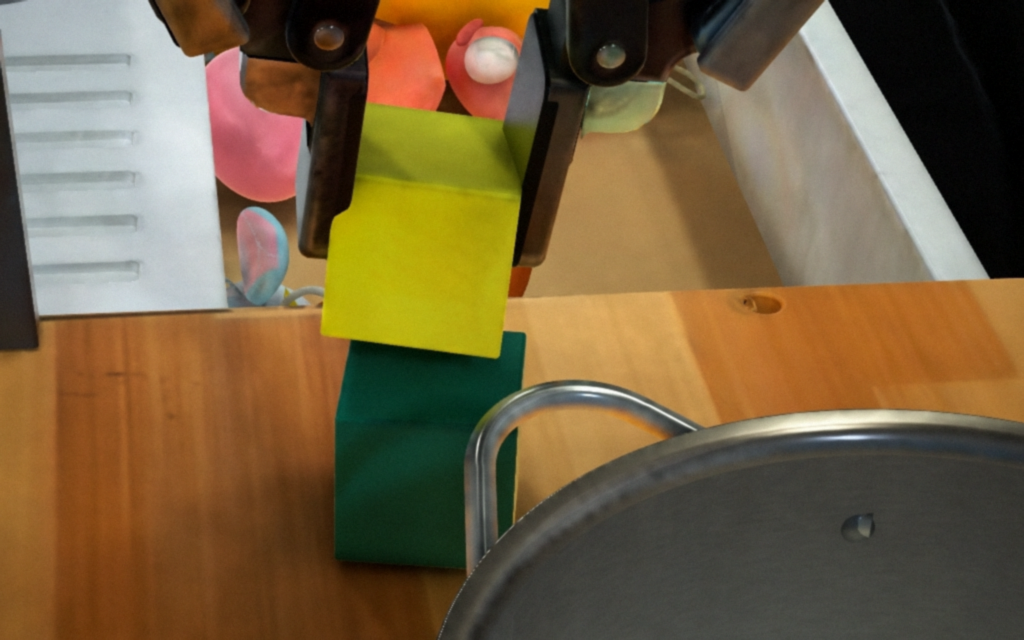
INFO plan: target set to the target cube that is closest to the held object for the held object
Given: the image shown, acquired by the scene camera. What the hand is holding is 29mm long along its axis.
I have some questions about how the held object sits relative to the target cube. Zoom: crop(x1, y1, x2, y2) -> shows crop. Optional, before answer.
crop(100, 120, 560, 580)
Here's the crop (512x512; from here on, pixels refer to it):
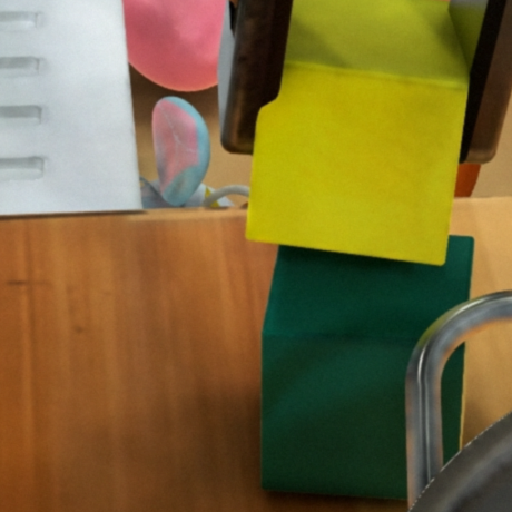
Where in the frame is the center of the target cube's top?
[371, 281]
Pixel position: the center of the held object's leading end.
[353, 208]
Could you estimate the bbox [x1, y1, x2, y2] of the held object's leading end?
[244, 151, 455, 268]
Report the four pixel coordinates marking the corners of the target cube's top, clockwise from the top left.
[281, 221], [476, 234], [466, 345], [259, 332]
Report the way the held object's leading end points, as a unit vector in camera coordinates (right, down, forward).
[-0.12, 0.87, 0.47]
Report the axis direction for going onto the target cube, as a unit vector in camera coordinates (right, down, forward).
[-0.04, 0.84, 0.54]
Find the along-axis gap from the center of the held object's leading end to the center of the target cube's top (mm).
7.6 mm
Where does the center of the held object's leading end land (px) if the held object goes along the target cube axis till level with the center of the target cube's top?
[352, 250]
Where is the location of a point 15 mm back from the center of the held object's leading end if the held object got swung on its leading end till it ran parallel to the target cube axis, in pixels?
[355, 121]
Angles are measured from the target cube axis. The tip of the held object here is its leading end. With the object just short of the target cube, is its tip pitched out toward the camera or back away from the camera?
Out toward the camera
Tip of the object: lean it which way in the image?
Right
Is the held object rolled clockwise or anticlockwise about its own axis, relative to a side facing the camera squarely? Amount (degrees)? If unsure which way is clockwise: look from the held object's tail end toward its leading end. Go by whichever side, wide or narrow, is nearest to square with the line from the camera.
Clockwise, 2°
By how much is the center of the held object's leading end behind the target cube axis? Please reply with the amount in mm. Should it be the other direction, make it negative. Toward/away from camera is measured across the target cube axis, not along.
8.1
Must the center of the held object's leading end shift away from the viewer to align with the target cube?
No
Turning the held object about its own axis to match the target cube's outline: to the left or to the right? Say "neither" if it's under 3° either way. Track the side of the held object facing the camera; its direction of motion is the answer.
neither
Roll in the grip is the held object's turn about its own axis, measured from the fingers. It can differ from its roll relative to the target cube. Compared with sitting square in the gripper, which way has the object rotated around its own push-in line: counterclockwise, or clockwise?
It has rotated clockwise, by 11 degrees.
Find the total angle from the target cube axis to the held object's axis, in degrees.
6°
